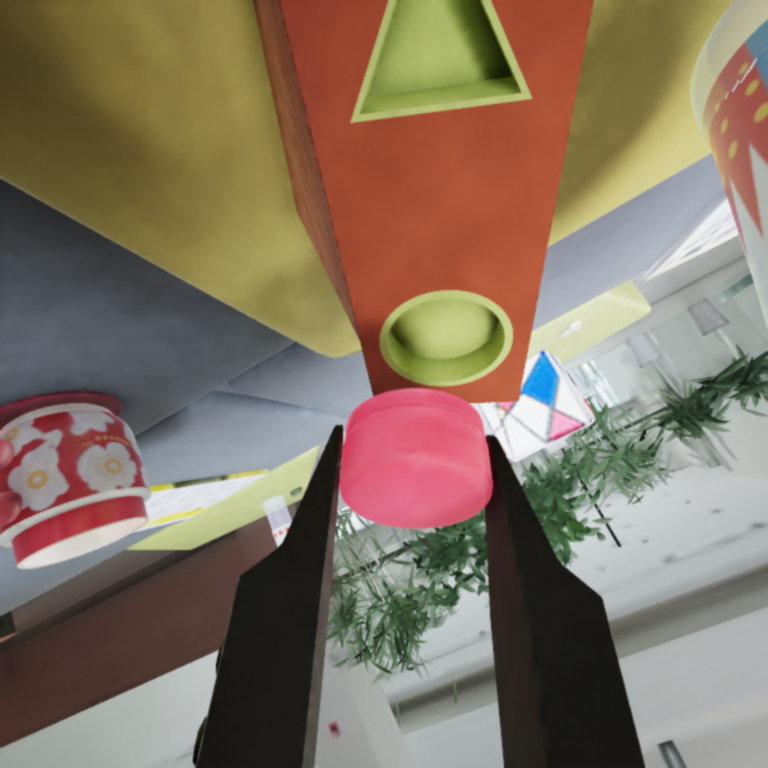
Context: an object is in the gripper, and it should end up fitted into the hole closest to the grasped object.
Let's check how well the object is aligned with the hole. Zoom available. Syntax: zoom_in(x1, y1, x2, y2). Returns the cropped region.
zoom_in(210, 140, 600, 530)
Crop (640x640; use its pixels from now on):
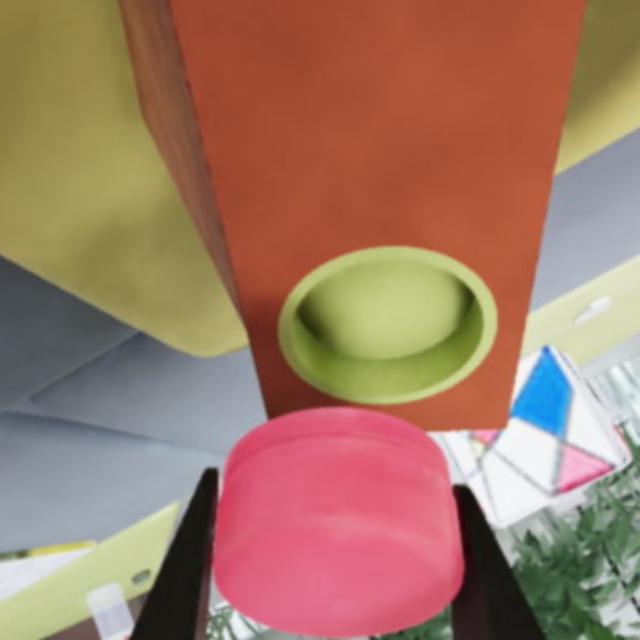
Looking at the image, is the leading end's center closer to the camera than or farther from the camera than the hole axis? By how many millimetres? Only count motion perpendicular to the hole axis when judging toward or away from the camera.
8.1 mm closer
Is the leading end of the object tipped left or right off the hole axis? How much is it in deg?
0.9 deg left
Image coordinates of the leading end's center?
(335, 477)
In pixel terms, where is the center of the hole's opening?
(385, 334)
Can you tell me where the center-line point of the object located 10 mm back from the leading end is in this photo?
(336, 539)
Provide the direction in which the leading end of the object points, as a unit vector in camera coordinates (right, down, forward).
[0.03, -0.76, 0.65]
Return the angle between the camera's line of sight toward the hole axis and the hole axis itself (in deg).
44.3
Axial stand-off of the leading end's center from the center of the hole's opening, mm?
36.9 mm
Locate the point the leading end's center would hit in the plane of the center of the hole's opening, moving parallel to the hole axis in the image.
(335, 304)
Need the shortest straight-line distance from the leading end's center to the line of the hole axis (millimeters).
12.0
